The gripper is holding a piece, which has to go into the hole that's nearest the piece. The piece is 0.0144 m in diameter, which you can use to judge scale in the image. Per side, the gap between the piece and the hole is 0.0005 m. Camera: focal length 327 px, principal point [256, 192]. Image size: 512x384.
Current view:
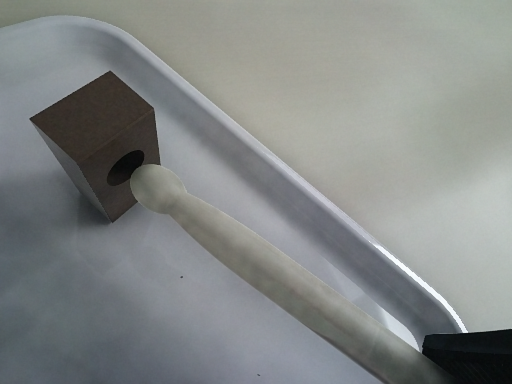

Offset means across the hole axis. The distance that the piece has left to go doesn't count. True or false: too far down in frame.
False
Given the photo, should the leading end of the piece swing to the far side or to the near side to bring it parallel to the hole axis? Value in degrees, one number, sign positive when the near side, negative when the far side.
-1
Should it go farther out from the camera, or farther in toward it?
Farther out from the camera, 2.1 mm.
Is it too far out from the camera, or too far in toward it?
Too far in toward the camera, 2.1 mm.
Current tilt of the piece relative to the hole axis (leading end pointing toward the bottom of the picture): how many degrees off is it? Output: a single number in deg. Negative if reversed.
+6
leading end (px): [134, 171]
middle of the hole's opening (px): [126, 168]
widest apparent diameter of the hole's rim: 48 px
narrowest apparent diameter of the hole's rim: 21 px
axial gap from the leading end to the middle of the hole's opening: 4.0 mm
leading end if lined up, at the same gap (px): [134, 175]
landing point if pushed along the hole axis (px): [126, 164]
